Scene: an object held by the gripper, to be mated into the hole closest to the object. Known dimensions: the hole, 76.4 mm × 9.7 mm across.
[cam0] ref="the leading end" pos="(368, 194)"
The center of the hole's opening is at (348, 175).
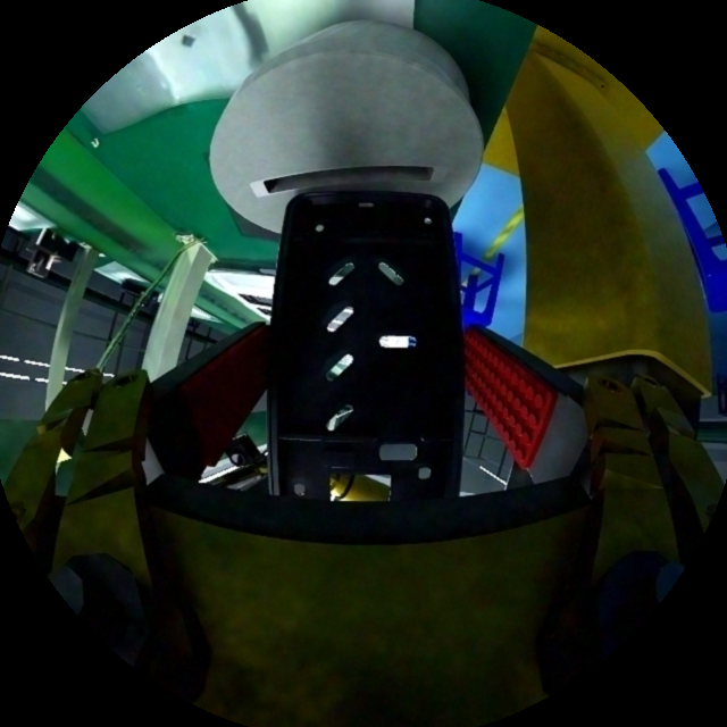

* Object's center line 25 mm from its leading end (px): (367, 237)
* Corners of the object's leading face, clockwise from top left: (296, 192), (439, 194), (435, 204), (299, 202)
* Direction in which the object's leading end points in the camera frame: [0.01, -1.00, 0.10]
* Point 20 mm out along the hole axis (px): (350, 207)
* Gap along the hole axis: 0.005 m
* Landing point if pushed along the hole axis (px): (367, 187)
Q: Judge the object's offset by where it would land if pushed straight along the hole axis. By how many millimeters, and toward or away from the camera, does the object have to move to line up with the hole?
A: 10 mm toward the camera.
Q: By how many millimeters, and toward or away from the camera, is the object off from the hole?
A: 10 mm away from the camera.
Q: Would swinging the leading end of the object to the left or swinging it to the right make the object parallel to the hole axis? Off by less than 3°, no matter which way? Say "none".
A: Left
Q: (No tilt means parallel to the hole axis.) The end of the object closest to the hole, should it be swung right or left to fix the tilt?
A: It should be swung left.
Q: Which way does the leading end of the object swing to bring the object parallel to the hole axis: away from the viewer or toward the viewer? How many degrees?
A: 1° toward
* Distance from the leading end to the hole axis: 0.013 m
